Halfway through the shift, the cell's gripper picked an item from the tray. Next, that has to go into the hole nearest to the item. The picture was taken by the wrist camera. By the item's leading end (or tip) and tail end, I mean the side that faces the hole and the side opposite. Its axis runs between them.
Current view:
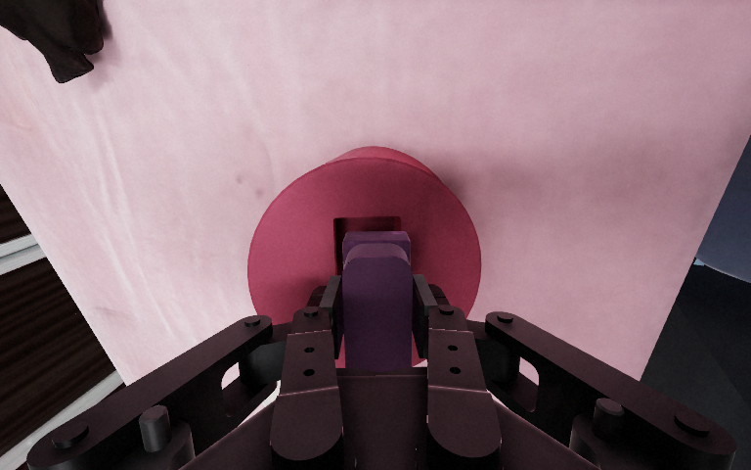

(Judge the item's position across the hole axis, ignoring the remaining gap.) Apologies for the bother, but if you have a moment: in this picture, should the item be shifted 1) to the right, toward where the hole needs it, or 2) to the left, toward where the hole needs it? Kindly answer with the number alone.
2
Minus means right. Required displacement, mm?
3.1 mm
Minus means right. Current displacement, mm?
-3.1 mm
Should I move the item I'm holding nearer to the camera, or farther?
I should move it nearer.
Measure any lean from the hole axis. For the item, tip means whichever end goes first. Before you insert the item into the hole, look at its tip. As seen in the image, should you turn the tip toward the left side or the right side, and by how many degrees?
The left side, 5 degrees
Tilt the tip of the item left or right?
Left
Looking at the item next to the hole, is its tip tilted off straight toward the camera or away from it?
Its tip is tilted off away from the camera.
